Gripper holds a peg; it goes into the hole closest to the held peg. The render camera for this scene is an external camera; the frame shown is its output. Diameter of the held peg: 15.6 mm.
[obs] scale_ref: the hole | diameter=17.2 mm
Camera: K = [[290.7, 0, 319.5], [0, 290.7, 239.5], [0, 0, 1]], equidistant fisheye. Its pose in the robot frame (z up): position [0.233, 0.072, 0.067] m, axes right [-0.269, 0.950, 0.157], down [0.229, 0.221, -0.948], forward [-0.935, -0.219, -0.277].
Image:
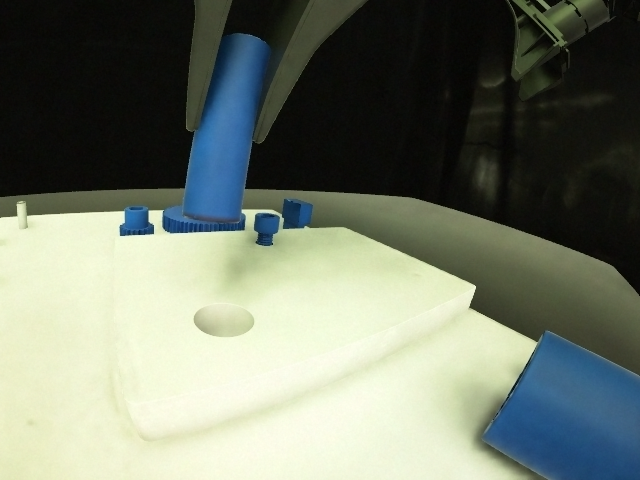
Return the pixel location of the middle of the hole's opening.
[224, 318]

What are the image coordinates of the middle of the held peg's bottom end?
[210, 219]

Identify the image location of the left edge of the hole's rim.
[193, 317]

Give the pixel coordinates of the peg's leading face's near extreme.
[210, 222]

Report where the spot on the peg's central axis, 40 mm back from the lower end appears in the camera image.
[236, 74]

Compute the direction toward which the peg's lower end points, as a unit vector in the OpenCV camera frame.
[-0.15, 0.98, 0.11]

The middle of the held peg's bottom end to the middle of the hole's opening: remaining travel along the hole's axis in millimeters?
27 mm

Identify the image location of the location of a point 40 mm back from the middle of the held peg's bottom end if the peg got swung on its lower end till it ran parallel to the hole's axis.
[230, 65]

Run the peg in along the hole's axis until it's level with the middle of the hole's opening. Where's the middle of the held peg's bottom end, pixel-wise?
[208, 309]

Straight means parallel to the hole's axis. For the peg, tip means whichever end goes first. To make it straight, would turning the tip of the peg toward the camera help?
No

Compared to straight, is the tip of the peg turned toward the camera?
Yes

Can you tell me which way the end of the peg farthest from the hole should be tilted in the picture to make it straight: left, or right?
Left

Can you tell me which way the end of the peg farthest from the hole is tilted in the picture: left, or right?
Right

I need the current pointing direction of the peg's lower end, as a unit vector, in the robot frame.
[0.16, 0.05, -0.98]

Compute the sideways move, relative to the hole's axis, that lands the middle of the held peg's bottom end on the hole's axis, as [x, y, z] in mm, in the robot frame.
[1.4, 6.3, 0.0]

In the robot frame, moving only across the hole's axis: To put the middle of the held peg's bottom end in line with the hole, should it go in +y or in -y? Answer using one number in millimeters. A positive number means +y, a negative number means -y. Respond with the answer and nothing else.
6

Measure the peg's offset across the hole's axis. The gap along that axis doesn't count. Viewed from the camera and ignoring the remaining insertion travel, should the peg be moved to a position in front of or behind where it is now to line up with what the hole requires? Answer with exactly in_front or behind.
in_front

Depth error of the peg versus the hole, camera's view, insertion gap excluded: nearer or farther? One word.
farther

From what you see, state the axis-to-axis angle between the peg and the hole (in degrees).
10°
